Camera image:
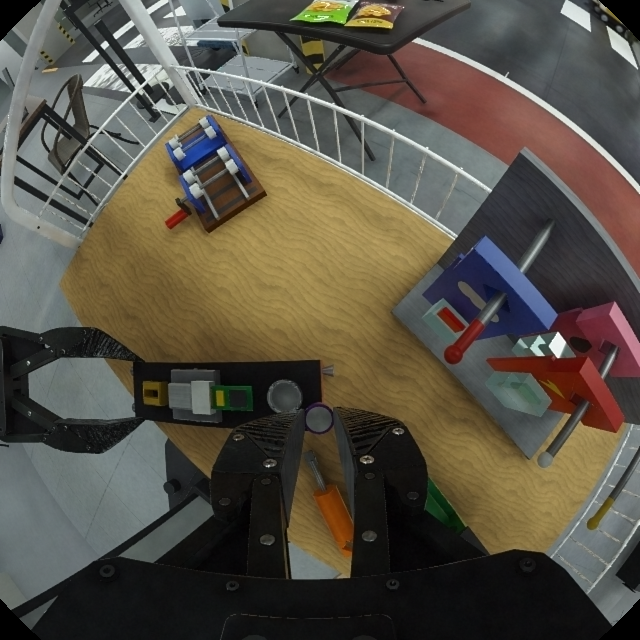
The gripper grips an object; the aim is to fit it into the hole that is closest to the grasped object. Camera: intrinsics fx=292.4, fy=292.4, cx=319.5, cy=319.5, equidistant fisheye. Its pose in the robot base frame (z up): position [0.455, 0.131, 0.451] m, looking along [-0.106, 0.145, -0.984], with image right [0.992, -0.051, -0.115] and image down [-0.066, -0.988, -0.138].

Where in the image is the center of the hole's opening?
(283, 397)

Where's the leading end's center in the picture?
(319, 416)

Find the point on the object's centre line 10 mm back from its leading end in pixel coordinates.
(318, 419)

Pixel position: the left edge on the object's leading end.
(304, 416)

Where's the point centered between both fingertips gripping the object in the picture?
(318, 416)

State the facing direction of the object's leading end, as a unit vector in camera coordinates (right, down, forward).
[0.01, 0.19, 0.98]

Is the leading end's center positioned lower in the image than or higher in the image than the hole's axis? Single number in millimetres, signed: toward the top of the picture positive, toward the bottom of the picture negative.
-9.8

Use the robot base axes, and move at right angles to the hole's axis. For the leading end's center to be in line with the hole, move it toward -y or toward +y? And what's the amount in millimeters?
+y, 11.1 mm

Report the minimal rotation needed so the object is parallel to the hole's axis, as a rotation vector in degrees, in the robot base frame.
[2, -6, 0]

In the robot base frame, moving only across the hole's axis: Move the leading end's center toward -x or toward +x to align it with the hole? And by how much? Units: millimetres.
-x, 23.8 mm

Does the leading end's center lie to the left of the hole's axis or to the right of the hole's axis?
Right

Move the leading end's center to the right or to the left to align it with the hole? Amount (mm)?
Left, 24.3 mm

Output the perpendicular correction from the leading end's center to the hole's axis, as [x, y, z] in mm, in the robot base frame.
[-23.8, 11.1, 0.0]

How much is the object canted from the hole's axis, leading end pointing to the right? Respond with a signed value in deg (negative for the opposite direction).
-6
